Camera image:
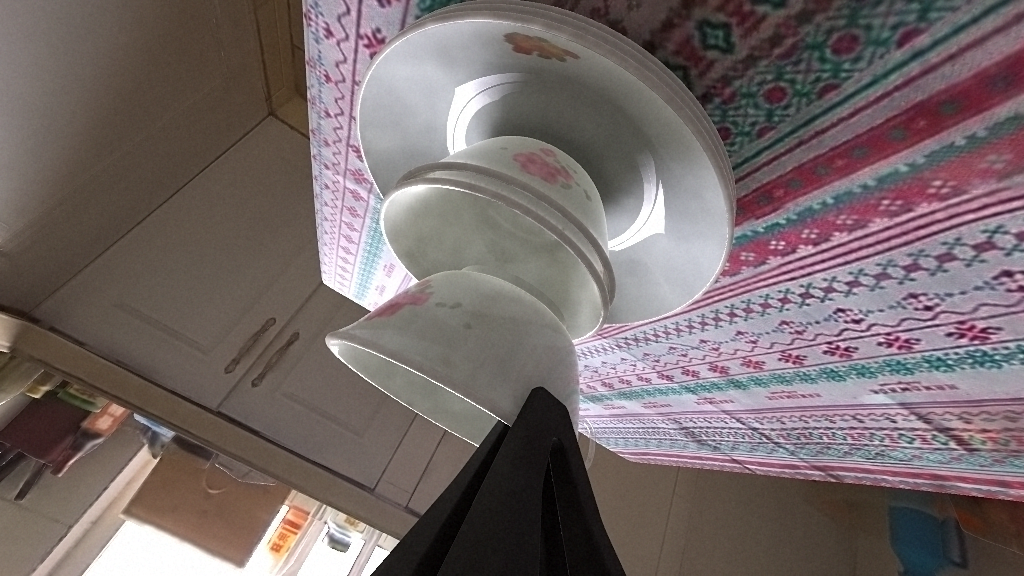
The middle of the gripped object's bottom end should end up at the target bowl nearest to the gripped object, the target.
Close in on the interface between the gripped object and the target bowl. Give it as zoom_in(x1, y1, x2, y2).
zoom_in(280, 30, 810, 560)
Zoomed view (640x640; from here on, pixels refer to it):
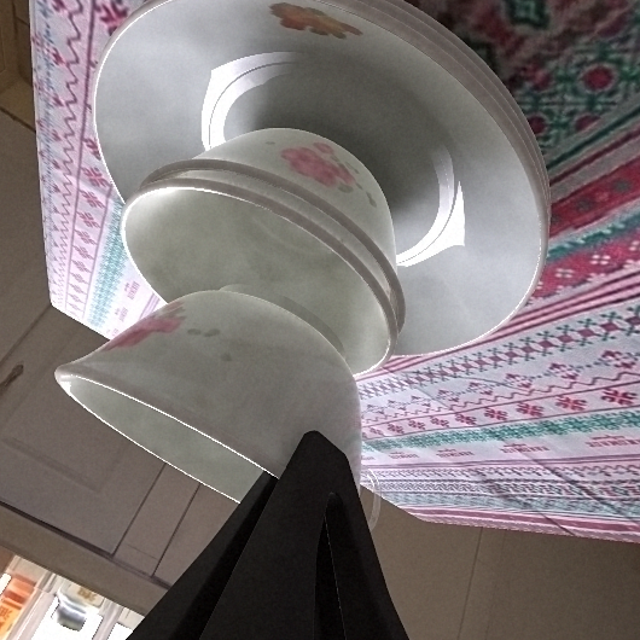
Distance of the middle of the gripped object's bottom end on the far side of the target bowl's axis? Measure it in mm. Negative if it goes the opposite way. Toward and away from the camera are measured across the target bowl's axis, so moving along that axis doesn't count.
4.5
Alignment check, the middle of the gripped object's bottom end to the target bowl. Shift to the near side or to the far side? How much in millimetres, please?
Near side, 4.5 mm
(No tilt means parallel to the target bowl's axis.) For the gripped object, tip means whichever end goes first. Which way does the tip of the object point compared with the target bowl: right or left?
Right
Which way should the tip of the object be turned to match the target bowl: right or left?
Left
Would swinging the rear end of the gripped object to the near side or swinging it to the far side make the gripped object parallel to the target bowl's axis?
Near side
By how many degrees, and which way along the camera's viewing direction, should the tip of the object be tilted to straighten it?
2° away from the camera
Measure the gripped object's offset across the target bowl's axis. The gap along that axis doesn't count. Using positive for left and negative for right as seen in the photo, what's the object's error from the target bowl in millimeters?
-14.7 mm
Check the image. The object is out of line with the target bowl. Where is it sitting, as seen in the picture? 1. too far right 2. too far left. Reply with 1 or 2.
1
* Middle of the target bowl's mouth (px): (249, 299)
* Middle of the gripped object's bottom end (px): (278, 331)
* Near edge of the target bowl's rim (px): (284, 218)
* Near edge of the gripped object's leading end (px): (296, 302)
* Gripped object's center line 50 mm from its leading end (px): (210, 454)
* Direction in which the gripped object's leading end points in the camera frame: [0.44, -0.78, 0.45]
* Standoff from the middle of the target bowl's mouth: 4.1 mm
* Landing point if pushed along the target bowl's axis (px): (282, 322)
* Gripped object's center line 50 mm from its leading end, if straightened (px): (216, 457)
